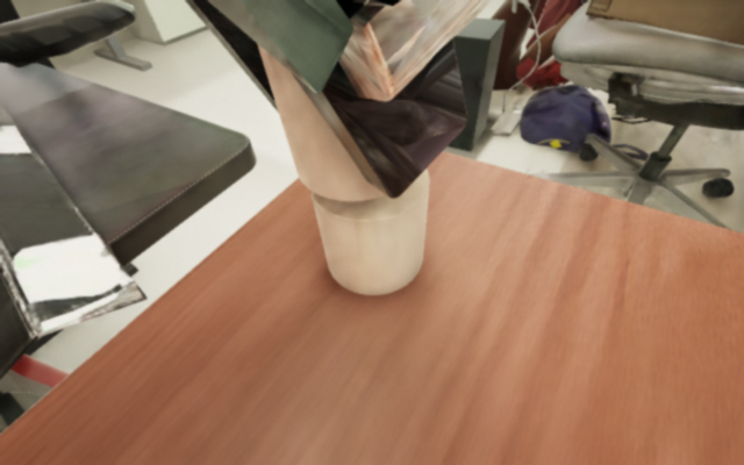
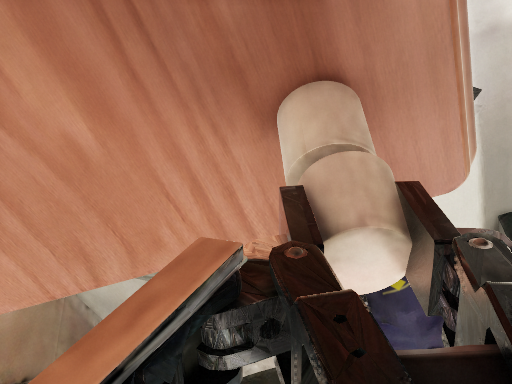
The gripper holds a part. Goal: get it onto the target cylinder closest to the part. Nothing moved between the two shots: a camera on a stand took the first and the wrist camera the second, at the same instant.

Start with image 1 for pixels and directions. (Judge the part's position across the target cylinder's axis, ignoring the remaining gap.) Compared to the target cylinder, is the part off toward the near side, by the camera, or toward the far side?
Toward the far side, 2 mm.
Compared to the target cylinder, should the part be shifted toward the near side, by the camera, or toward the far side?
Toward the near side, 2 mm.
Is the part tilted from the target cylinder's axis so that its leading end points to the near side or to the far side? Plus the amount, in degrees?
3° to the far side
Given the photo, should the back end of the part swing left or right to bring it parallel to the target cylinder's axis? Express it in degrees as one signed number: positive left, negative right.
-1
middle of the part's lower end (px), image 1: (358, 159)
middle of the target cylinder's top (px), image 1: (369, 177)
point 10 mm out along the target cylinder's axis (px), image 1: (365, 141)
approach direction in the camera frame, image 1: [0.07, 0.68, 0.73]
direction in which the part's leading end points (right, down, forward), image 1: [0.09, 0.64, 0.76]
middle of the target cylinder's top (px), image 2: (332, 178)
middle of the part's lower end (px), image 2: (344, 186)
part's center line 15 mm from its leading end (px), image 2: (353, 223)
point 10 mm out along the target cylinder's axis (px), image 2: (338, 202)
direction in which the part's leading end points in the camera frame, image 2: [-0.06, -0.70, 0.71]
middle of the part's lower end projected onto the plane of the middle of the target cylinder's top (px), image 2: (342, 176)
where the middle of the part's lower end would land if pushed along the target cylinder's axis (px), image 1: (360, 173)
